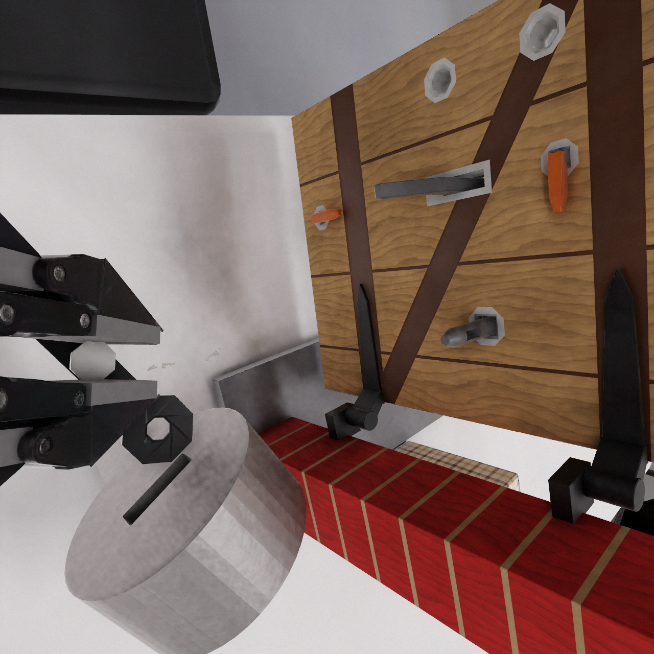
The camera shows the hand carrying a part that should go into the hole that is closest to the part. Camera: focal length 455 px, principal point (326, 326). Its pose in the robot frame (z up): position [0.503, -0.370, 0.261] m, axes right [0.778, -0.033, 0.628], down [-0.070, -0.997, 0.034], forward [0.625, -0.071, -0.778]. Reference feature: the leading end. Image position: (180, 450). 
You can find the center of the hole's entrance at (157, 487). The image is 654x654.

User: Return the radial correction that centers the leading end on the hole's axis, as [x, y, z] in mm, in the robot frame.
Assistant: [-12.2, -9.2, -1.7]

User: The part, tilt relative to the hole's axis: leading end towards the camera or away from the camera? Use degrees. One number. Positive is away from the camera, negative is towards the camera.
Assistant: -11

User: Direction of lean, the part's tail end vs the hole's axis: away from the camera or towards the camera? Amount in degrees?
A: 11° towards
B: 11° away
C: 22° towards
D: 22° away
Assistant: B

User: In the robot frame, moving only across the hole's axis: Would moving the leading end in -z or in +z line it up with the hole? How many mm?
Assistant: -z, 1.7 mm
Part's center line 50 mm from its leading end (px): (87, 360)
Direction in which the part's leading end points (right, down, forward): [0.60, 0.75, 0.28]
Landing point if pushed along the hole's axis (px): (188, 458)
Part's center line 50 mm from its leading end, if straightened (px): (91, 360)
